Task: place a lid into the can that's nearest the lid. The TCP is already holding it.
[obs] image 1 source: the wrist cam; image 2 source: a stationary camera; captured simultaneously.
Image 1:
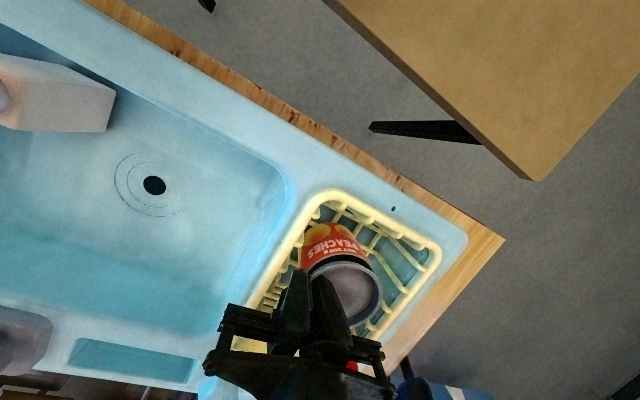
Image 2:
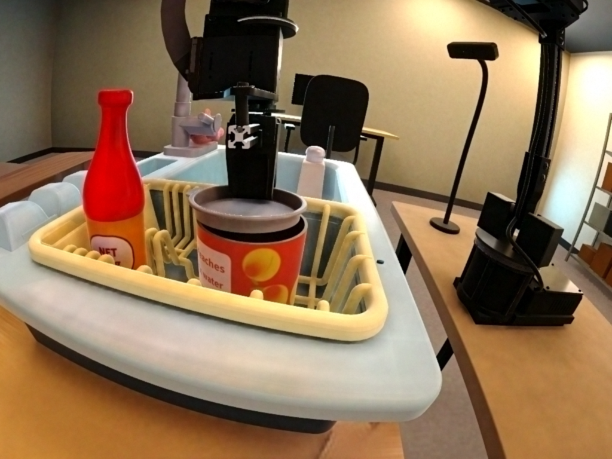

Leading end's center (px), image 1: (339, 291)
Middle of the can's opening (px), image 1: (338, 285)
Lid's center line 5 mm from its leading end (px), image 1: (340, 296)
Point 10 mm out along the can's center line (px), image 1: (341, 295)
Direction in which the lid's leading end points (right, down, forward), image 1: [-0.08, -0.34, 0.94]
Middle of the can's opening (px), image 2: (252, 217)
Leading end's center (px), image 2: (247, 212)
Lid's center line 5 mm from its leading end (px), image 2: (247, 204)
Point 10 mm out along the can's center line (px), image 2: (253, 201)
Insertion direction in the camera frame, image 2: [-0.14, 0.90, 0.41]
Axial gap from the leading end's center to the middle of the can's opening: 3.2 mm
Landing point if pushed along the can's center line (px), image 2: (247, 218)
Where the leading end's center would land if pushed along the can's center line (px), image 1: (338, 288)

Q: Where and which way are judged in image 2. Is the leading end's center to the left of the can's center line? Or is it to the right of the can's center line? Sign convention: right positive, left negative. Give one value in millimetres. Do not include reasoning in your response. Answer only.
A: -2.9

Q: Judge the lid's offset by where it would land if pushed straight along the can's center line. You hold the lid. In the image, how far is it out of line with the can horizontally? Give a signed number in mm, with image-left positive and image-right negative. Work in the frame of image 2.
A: +2.9 mm

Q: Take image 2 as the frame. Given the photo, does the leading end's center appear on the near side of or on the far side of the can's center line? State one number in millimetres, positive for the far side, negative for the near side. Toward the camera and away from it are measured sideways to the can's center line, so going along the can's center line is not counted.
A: -0.8

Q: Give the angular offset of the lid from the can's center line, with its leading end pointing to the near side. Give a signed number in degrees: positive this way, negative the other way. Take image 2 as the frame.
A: 4

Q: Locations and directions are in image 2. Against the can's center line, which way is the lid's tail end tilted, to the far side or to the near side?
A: Far side
